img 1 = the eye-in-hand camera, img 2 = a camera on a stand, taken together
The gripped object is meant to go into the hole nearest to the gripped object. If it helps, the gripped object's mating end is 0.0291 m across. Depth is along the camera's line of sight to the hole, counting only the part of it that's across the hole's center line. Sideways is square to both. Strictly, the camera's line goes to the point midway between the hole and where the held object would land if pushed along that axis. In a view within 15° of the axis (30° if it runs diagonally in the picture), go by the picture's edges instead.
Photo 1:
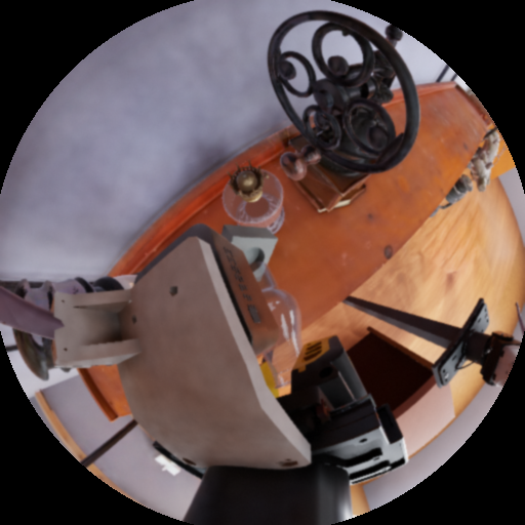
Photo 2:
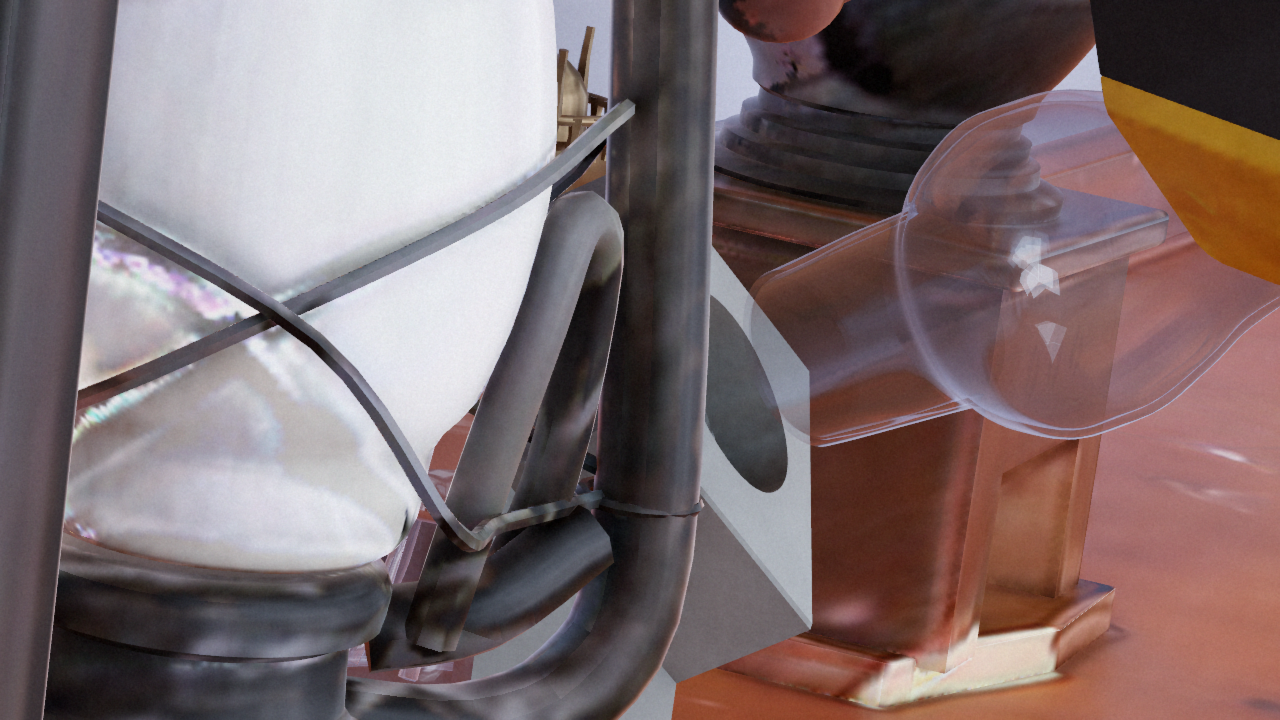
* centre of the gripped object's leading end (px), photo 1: (254, 270)
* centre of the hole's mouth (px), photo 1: (250, 261)
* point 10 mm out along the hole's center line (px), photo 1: (254, 267)
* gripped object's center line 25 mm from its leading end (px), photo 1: (262, 292)
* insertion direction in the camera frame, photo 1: [-0.49, -0.59, 0.64]
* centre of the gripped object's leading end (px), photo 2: (801, 357)
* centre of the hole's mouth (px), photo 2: (733, 390)
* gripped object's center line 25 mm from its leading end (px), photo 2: (933, 310)
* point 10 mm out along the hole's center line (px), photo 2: (790, 366)
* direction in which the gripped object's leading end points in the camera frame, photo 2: [-0.76, 0.28, 0.59]
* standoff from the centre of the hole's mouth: 12.8 mm
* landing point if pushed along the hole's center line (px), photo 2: (727, 389)
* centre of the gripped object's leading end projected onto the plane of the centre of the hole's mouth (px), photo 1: (248, 262)
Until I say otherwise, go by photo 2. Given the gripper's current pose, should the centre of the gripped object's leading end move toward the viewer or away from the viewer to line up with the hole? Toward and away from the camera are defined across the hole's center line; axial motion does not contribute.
away
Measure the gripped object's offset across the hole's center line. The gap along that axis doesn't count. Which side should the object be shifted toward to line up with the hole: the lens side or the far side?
the far side
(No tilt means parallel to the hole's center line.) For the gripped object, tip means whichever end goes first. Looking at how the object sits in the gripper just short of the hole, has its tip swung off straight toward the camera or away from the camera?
Its tip has swung 15° away from the camera.
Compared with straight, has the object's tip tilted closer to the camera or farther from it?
Farther from the camera.
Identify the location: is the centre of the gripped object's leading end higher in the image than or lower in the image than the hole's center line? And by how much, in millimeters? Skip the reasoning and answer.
higher, 0.6 mm
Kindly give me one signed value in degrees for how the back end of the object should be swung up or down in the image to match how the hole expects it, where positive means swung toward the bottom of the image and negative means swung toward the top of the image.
-3°
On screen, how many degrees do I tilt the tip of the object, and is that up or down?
3°, down
